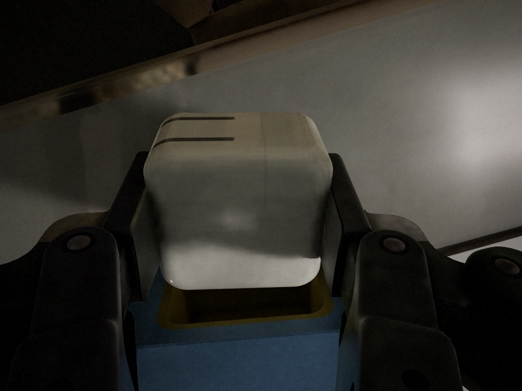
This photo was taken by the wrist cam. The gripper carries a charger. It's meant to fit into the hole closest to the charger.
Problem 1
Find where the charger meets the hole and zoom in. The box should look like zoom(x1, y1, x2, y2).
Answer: zoom(60, 80, 350, 370)
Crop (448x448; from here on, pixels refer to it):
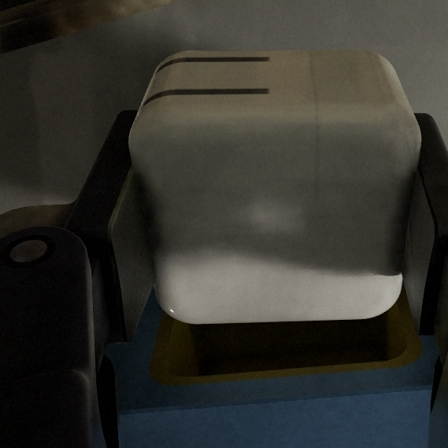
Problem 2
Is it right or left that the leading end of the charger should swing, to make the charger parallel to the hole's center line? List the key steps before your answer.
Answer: Leading end at [279, 278]
30 mm back along its center line: [277, 152]
If it were straight, that would be at [265, 147]
The difference has a component of 11.0 px right
At about 5.67 px/mm, that's 11.0 / 5.67 = 1.9 mm
Its tail end leans asin(1.9 / 30) = 4° that way, so its leading end points left
=> Right
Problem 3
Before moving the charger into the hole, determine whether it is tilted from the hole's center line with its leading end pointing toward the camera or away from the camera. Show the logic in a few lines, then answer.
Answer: Leading end at [279, 278]
30 mm back along its center line: [277, 152]
If it were straight, that would be at [265, 147]
The difference has a component of 5.9 px toward the camera
At about 2.52 px/mm, that's 5.9 / 2.52 = 2.3 mm
Its tail end leans asin(2.3 / 30) = 4° that way, so its leading end points away from the camera
=> Away
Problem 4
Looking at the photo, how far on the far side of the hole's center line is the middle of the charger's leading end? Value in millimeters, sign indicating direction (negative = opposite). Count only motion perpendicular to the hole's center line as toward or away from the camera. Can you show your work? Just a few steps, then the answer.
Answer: Leading end at [279, 278], hole at [285, 312]
Gap along the axis ≈ 9.1 mm
Pushed straight in, it lands at [283, 312]
Its miss has a component of 0.4 px away from the camera
Scale that way ≈ 3.25 px/mm
Offset = 0.4 / 3.25 = 0.1 mm
=> 0.1
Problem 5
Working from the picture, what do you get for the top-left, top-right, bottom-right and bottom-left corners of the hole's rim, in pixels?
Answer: [183, 275], [385, 259], [411, 358], [160, 379]
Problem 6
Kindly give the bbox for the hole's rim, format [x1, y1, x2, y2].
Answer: [160, 259, 411, 379]
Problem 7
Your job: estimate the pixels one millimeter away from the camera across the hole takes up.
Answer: 3.3
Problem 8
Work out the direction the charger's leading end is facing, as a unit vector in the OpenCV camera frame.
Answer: [-0.01, 0.83, 0.55]
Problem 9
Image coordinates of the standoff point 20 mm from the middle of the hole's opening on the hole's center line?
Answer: [277, 234]
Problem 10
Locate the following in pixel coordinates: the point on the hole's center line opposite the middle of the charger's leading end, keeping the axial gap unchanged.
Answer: [281, 279]
